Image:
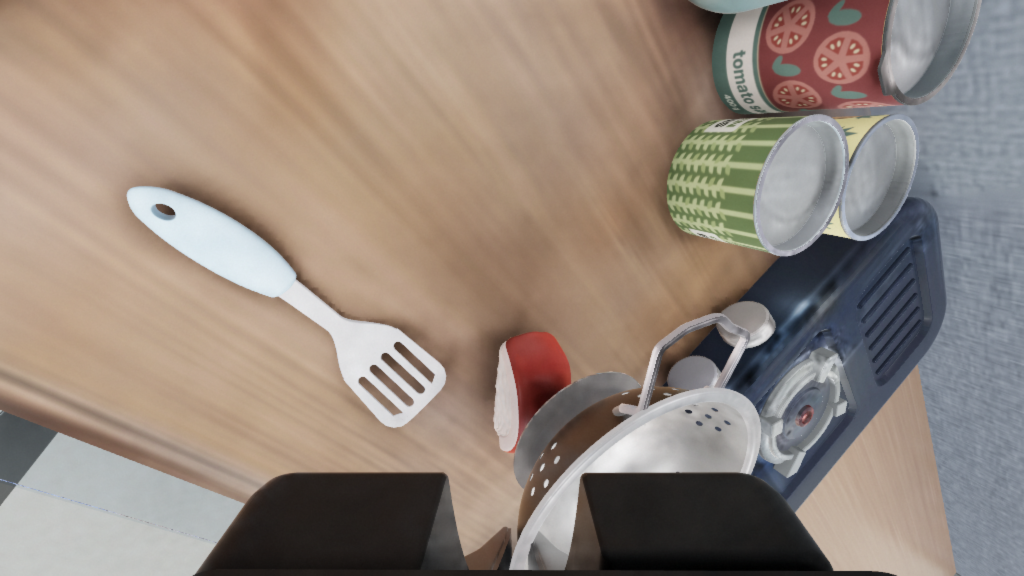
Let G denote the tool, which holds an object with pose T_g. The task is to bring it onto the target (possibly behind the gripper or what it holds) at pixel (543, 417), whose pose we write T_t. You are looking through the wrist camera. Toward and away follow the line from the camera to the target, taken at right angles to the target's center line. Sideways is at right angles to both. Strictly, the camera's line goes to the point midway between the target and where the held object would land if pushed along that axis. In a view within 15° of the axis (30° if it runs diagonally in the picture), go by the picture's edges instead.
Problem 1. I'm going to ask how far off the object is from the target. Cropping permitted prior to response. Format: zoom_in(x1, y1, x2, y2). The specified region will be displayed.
zoom_in(450, 330, 660, 540)
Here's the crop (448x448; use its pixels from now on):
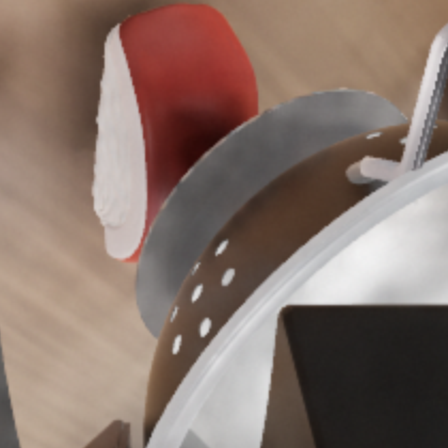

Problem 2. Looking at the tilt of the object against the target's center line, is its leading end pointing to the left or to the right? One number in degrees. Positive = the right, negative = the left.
4

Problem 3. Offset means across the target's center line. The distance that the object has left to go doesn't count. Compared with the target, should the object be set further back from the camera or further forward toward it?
Further back

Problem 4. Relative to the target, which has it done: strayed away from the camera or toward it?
toward

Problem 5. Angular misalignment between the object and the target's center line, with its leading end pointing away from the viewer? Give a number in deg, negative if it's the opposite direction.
-6

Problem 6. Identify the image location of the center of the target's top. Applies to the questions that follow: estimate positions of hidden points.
(199, 186)

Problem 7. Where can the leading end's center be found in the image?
(281, 225)

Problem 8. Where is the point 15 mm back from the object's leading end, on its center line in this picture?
(330, 285)

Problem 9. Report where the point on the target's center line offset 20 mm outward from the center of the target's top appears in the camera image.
(251, 246)

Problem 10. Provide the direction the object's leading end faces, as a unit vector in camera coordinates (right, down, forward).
[-0.43, -0.41, 0.80]

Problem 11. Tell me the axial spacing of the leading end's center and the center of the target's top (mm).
22.9 mm

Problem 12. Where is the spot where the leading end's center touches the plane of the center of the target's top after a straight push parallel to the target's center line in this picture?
(218, 159)
